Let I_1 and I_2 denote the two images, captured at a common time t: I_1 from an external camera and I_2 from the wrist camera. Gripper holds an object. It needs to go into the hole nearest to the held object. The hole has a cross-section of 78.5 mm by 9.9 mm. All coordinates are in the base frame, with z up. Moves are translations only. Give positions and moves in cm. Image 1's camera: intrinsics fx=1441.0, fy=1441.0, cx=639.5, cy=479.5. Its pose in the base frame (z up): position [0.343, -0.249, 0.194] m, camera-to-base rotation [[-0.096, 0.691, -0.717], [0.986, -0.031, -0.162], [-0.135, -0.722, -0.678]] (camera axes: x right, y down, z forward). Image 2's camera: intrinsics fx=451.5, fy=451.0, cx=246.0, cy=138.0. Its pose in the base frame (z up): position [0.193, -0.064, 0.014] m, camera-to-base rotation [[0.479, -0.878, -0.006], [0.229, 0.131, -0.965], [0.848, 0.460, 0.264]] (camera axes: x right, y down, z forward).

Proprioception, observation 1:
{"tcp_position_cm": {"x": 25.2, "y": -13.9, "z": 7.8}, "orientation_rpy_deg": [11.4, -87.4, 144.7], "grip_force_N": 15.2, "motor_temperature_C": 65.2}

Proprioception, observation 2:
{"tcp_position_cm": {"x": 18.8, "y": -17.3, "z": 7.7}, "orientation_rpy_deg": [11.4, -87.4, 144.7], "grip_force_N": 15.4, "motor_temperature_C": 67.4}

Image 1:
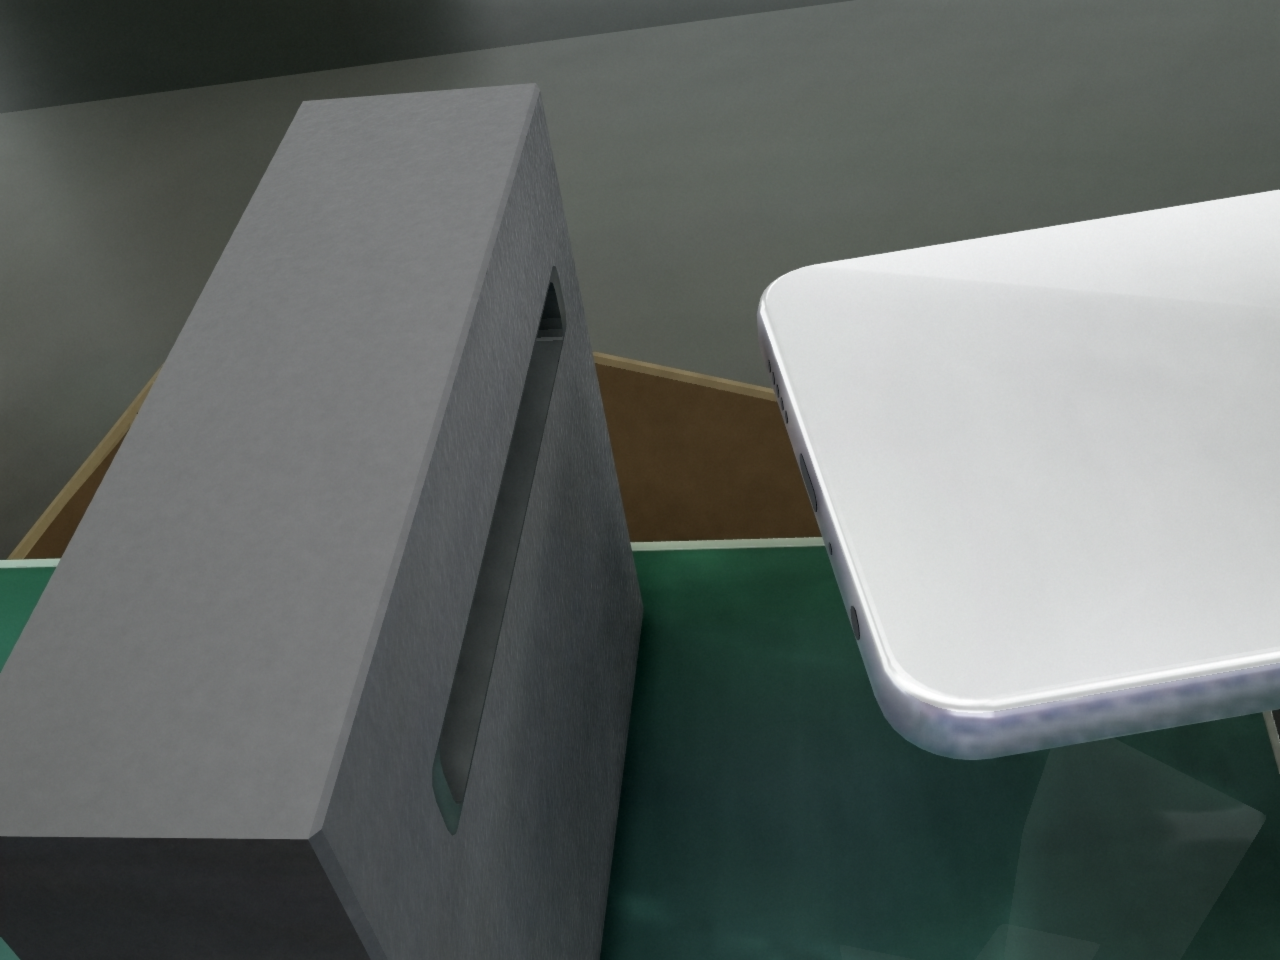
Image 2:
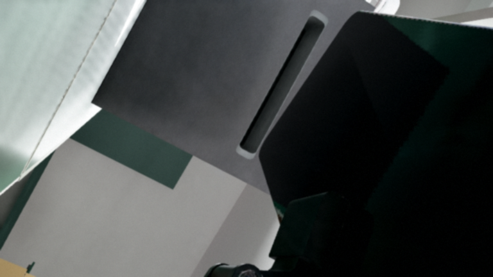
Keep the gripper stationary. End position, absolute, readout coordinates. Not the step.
{"x": 18.8, "y": -17.3, "z": 7.7}

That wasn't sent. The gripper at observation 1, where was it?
{"x": 25.2, "y": -13.9, "z": 7.8}

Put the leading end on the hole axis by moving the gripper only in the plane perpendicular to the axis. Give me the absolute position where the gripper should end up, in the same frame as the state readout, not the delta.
{"x": 18.8, "y": -17.3, "z": 7.5}
